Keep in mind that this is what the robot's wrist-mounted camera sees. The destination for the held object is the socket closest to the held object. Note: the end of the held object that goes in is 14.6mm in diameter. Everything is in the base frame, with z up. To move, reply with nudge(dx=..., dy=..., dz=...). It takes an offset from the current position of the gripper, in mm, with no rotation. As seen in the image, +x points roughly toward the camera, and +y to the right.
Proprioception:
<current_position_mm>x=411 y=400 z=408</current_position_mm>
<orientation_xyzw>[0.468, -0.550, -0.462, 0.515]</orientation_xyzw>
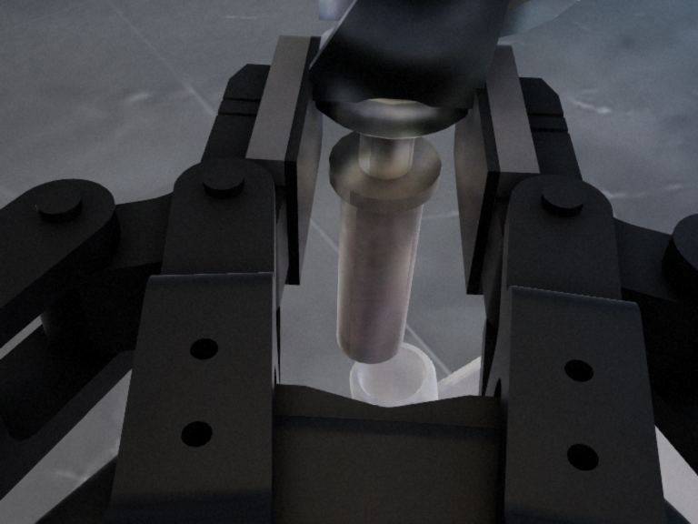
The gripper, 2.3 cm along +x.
nudge(dx=23, dy=0, dz=0)
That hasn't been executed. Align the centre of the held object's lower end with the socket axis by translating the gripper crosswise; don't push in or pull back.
nudge(dx=-1, dy=4, dz=0)
